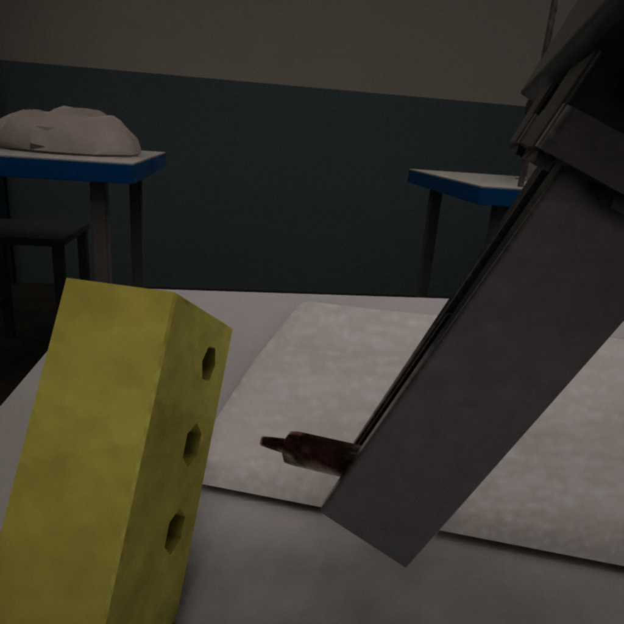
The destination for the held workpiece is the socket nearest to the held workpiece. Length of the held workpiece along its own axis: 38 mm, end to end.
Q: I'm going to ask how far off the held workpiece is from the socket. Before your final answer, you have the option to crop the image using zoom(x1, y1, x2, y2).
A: zoom(130, 290, 380, 540)
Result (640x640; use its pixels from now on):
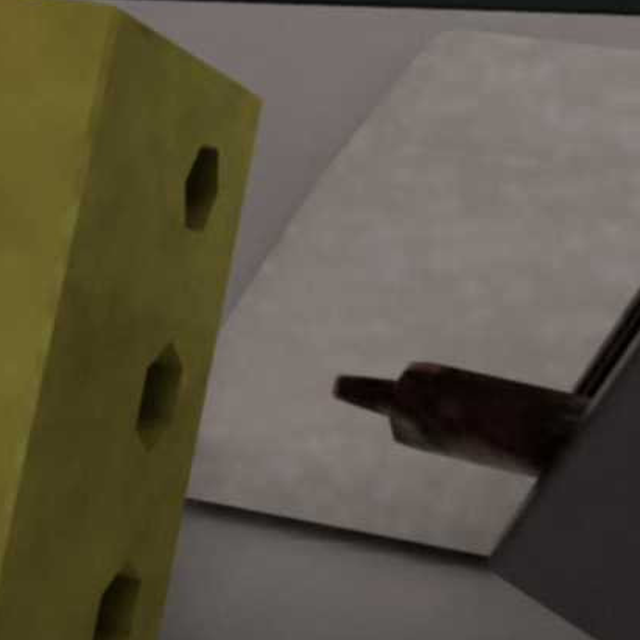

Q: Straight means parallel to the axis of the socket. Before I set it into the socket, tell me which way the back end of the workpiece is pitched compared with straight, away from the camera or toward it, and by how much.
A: Toward the camera by 4°

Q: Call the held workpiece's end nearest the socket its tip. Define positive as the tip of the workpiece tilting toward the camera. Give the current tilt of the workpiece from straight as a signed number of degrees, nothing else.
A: -4

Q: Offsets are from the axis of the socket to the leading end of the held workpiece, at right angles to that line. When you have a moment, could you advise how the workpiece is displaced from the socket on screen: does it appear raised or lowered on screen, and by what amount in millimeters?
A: Raised, 4.1 mm

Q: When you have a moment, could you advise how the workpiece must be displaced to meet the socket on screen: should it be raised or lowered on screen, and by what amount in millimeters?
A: Lowered, 4.1 mm

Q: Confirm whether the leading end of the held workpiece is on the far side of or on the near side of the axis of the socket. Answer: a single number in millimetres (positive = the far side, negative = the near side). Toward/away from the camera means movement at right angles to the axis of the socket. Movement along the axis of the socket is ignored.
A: 2.5

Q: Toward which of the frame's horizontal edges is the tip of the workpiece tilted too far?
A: Toward the top edge

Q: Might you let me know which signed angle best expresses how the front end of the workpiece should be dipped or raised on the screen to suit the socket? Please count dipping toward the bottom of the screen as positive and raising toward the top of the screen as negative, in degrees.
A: +2°

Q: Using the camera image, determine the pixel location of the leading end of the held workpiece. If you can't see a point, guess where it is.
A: [336, 386]

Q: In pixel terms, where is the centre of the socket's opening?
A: [160, 396]

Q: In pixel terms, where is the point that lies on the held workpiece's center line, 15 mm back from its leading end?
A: [480, 418]

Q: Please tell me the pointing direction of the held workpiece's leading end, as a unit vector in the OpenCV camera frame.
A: [-0.96, -0.15, 0.25]

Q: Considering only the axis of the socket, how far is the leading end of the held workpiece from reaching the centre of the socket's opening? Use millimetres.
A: 16.8 mm

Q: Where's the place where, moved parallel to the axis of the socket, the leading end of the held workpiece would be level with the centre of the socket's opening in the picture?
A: [177, 357]

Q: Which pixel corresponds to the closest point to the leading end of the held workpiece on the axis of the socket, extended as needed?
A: [322, 426]

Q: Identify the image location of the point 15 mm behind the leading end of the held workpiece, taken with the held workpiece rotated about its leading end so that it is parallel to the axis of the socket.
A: [483, 412]
